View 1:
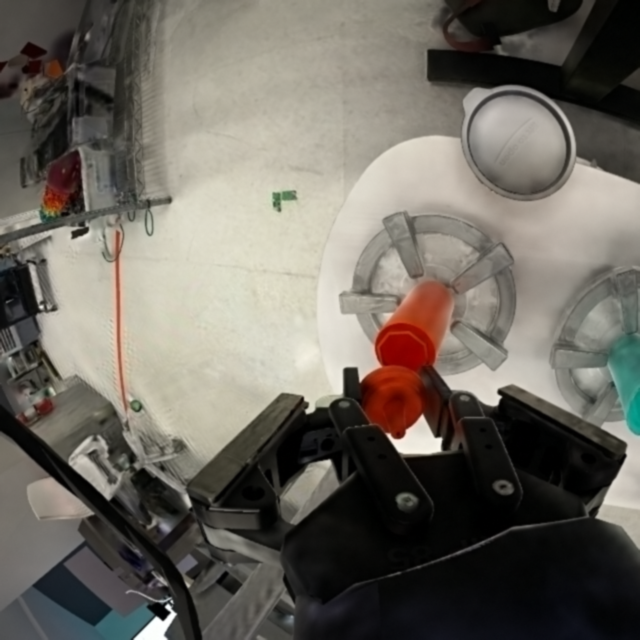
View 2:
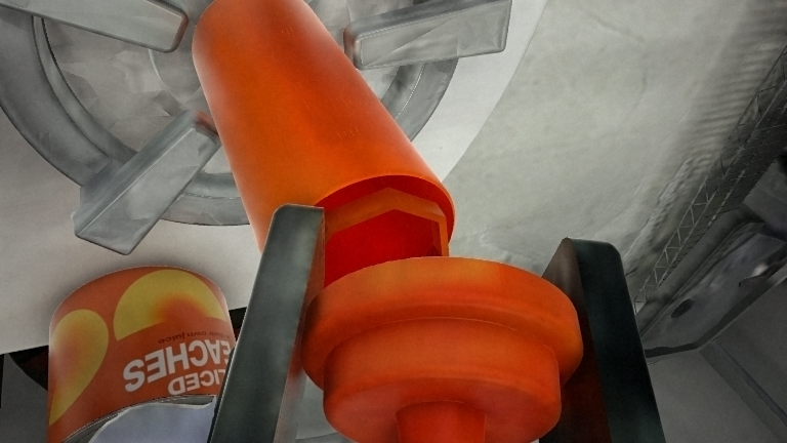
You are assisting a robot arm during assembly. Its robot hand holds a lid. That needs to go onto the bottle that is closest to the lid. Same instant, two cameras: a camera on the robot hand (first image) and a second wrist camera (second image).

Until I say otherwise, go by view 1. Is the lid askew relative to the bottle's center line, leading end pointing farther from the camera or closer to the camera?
farther

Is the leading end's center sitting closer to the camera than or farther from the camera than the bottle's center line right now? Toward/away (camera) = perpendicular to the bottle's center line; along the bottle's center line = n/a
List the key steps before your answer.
View 1: leading end at [390, 397], bottle at [402, 355]
View 2: leading end at [438, 330], bottle at [376, 267]
Let g be the gap along the axis, d the offset away from view 1's camera, and s the offset to the right in view 1
s ≈ 4.6 mm
In view 1 it looks 21.0 mm out along the axis: 0.52 g + 0.85 d - 0.02 s = 21.0
In view 2 it looks 11.1 mm out along the axis: 0.8 g - 0.46 d - 0.39 s = 11.1
Solving: g = 22.5 mm, d = 11.1 mm
Answer: farther

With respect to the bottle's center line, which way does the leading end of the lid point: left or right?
left
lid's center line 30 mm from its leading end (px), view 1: [400, 431]
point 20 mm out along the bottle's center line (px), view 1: [392, 374]
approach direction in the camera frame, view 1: [0.46, -0.37, 0.81]
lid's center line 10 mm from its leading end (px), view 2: [438, 406]
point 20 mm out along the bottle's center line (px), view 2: [424, 363]
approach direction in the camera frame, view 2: [-0.38, -0.66, 0.65]
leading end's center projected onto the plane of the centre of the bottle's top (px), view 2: [376, 219]
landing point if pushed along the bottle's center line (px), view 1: [402, 374]

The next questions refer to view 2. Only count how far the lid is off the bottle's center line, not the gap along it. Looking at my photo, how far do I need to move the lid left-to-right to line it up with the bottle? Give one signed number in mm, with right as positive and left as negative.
-3.8 mm

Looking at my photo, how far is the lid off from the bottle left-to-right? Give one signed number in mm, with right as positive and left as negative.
+3.8 mm
